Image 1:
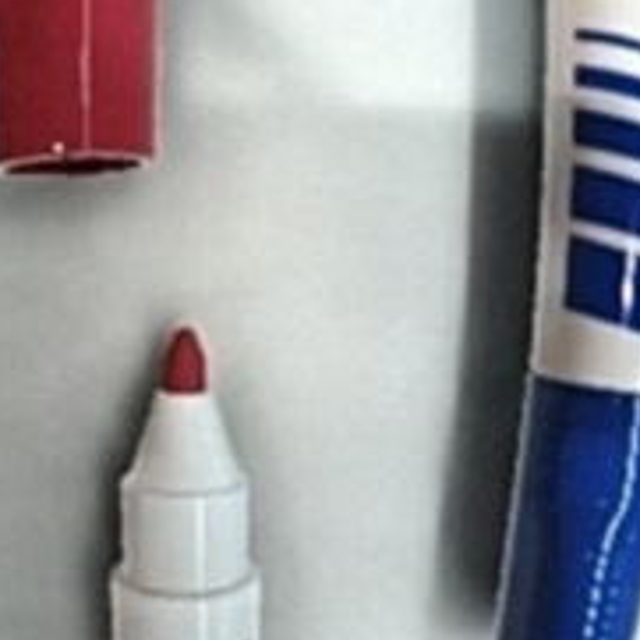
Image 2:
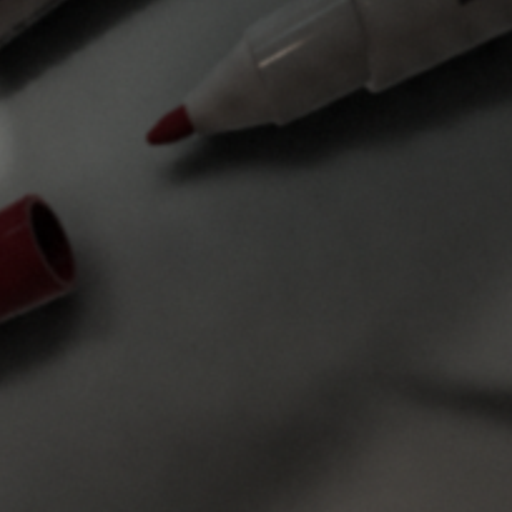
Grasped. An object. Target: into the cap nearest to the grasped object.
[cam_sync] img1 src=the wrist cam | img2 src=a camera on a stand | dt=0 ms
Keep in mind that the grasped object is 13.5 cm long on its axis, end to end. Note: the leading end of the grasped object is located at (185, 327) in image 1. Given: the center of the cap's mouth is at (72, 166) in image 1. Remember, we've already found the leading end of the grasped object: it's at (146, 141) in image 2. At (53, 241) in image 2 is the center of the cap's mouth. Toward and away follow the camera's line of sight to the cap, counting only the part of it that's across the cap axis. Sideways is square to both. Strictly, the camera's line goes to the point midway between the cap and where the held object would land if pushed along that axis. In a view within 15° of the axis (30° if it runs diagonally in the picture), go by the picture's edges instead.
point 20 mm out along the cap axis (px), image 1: (79, 387)
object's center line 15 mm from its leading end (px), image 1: (184, 486)
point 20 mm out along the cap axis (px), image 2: (198, 172)
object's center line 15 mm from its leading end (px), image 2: (268, 76)
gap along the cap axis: 15 mm
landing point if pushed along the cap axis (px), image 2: (49, 193)
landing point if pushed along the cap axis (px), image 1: (184, 164)
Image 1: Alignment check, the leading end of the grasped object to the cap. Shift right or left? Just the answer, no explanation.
left
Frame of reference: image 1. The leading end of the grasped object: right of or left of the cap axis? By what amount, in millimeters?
10 mm right
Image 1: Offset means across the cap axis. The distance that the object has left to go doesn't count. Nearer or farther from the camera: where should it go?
nearer
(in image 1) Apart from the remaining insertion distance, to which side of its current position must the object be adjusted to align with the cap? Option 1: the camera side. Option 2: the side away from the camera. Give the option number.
1
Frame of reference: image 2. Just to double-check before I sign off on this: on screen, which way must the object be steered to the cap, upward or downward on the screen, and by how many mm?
Downward, 6 mm
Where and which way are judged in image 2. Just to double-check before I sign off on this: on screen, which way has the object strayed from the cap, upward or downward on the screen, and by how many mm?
Upward, 6 mm
